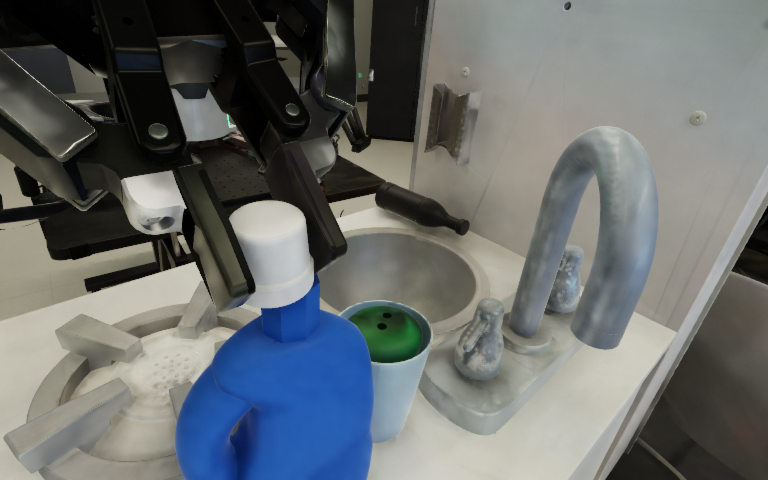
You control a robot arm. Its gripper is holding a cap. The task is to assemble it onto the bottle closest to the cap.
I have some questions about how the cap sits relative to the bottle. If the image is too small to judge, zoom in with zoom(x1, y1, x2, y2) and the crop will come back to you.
zoom(170, 160, 340, 330)
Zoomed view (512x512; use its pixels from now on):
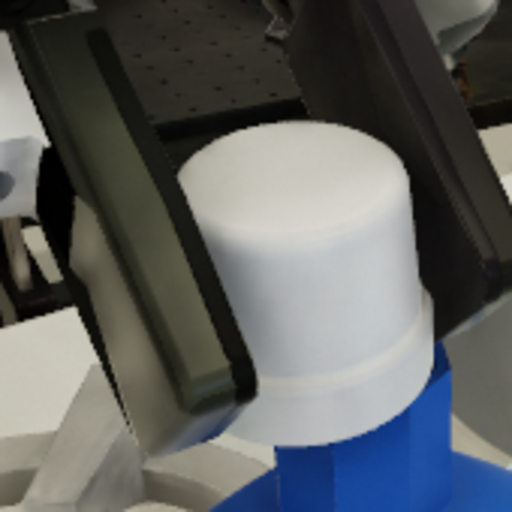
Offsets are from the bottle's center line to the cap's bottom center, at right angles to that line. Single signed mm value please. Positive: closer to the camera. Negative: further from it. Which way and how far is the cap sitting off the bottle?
4.8
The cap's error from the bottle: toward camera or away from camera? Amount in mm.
Toward camera, 4.8 mm.
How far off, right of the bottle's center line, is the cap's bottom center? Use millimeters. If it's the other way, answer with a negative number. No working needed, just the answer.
-5.0
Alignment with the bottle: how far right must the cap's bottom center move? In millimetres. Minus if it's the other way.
5.0
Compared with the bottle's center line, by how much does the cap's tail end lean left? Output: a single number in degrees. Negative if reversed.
1
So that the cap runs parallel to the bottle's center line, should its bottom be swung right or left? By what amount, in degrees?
left, 1°
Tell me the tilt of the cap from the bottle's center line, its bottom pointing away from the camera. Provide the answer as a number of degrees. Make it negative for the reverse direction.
6
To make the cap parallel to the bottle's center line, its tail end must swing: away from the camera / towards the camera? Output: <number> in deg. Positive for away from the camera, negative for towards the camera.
6
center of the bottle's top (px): [358, 358]
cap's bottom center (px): [309, 361]
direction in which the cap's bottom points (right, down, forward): [-0.08, 0.81, 0.58]
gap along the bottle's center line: 3.3 mm
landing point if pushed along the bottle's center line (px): [311, 387]
